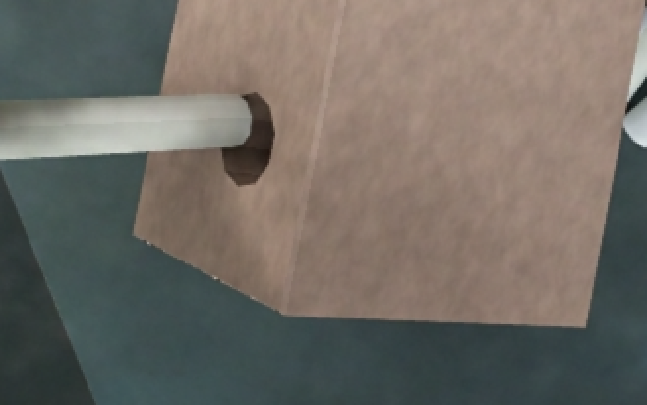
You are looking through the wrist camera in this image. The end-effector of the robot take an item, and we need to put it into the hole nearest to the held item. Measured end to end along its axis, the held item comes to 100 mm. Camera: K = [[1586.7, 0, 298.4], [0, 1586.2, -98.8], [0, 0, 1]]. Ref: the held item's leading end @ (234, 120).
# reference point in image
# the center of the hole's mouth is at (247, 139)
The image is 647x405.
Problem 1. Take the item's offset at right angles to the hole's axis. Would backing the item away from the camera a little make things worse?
Yes
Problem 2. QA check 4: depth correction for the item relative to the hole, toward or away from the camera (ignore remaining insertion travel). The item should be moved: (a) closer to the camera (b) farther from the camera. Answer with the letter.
a
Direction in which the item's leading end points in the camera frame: [0.74, 0.06, 0.67]
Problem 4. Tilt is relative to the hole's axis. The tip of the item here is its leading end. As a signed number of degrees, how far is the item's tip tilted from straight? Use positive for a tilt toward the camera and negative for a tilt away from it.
-7°
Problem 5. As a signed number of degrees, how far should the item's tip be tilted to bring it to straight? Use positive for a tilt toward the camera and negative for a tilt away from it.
+7°
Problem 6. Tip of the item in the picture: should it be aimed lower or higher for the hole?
lower
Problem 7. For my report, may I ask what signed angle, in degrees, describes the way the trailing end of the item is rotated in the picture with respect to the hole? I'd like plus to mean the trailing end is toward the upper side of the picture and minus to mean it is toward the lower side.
-7°
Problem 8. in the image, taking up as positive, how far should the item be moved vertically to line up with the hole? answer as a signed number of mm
-1.7 mm
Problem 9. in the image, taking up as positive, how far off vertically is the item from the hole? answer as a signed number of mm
+1.7 mm
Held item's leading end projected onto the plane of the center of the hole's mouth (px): (240, 121)
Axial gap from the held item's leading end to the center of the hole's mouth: 0.07 cm
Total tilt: 10°
